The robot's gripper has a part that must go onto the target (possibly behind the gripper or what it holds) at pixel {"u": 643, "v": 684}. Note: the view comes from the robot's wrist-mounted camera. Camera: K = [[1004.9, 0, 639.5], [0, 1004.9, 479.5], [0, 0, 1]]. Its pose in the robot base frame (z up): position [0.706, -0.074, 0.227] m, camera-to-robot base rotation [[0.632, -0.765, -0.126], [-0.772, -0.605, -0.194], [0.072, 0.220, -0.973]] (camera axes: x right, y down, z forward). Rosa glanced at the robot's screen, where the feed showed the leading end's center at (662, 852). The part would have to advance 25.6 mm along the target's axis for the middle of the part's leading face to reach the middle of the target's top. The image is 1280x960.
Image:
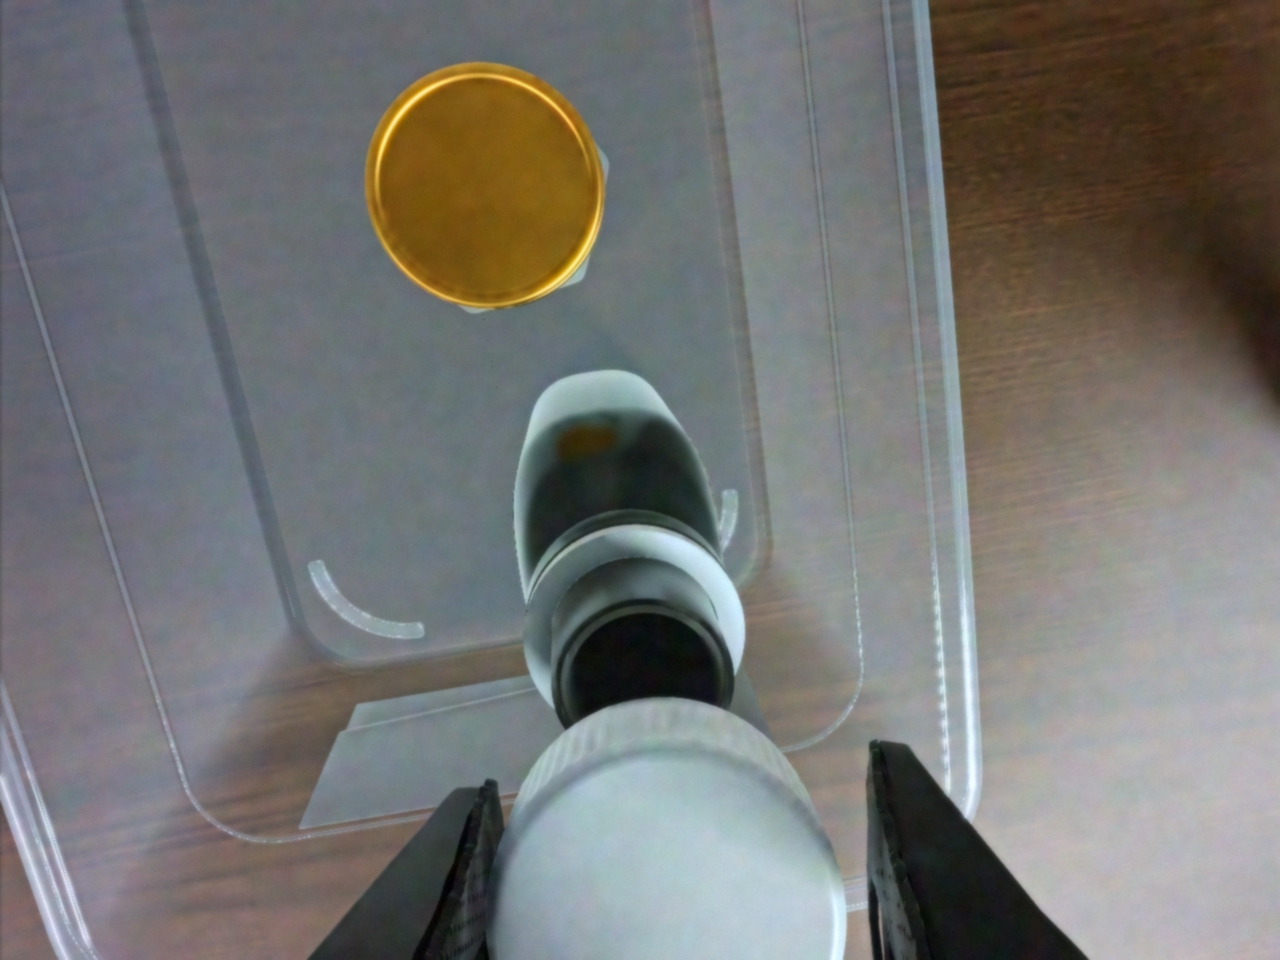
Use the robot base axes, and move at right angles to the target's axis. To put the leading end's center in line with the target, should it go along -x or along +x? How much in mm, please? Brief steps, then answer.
Move right ≈ 1.0 mm, along [0.75, -0.67, 0.00]
Move farther from the camera ≈ -5.8 mm, along [-0.67, -0.75, 0.00]
x: 1.0 × 0.75 + -5.8 × -0.67 = 4.6 mm
So: 4.6 mm +x

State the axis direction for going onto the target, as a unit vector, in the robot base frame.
[0.00, 0.00, -1.00]

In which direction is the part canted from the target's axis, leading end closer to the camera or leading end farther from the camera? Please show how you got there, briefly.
Leading end at (662, 852)
10 mm back along its center line: (664, 894)
If it were straight, that would be at (673, 919)
The difference has a component of 23.9 px closer to the camera
At about 10.14 px/mm, that's 23.9 / 10.14 = 2.4 mm
Its tail end leans asin(2.4 / 10) = 14° that way, so its leading end points farther from the camera
So: farther

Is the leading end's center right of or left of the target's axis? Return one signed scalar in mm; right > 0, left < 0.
-1.0

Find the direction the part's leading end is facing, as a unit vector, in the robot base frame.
[-0.13, -0.20, -0.97]

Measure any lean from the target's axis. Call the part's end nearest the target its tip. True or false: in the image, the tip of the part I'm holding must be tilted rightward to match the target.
False

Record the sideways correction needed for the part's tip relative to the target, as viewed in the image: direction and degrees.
Left, 2°

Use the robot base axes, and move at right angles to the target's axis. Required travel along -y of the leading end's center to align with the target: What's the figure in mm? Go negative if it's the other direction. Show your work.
Move right ≈ 1.0 mm, along [0.75, -0.67, 0.00]
Move farther from the camera ≈ -5.8 mm, along [-0.67, -0.75, 0.00]
y: 1.0 × -0.67 + -5.8 × -0.75 = 3.7 mm
So: -3.7

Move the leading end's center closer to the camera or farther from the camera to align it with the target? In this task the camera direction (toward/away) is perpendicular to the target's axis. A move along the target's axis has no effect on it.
closer

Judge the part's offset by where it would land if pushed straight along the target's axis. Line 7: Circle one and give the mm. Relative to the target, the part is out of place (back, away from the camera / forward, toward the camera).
Back, away from the camera, 5.8 mm

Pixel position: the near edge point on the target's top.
(628, 596)

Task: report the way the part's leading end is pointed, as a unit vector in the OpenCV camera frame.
[0.01, 0.01, 1.00]

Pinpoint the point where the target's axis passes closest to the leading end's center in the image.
(663, 796)

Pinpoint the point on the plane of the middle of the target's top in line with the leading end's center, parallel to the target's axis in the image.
(642, 729)
